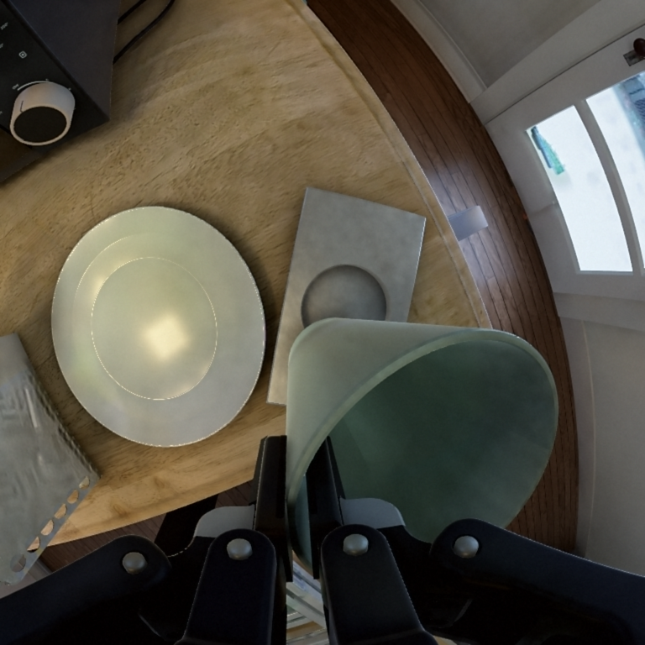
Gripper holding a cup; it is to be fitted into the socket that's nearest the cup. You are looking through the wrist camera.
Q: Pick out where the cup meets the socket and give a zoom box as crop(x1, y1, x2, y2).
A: crop(170, 240, 510, 580)
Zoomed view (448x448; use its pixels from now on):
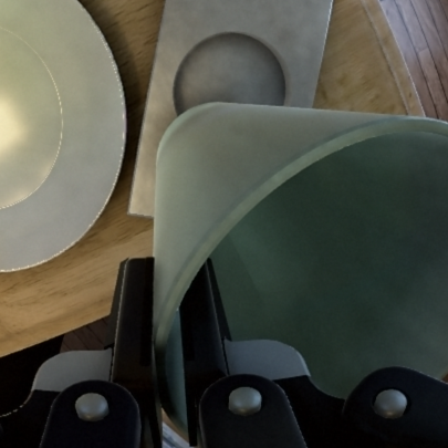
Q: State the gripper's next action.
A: Swing the cup's back end 5.9 degrees left and 2.0 degrees up in the image, pivoting on its leading end. Shift the cup 10 mm right and 30 mm up in the image. Then slide it straight in.
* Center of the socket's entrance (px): (234, 92)
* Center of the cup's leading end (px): (214, 159)
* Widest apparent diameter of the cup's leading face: 117 px
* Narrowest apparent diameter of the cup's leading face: 108 px
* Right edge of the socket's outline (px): (292, 92)
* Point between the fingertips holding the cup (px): (167, 290)
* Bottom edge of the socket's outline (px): (233, 152)
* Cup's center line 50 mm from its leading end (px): (249, 198)
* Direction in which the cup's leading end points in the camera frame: [-0.22, -0.16, 0.96]
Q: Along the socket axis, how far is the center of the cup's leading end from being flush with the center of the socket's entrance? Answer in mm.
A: Can't tell exactly when looking along the axis: about 0 to 14 mm. A side view would help.
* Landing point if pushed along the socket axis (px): (212, 156)
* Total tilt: 6.2 degrees
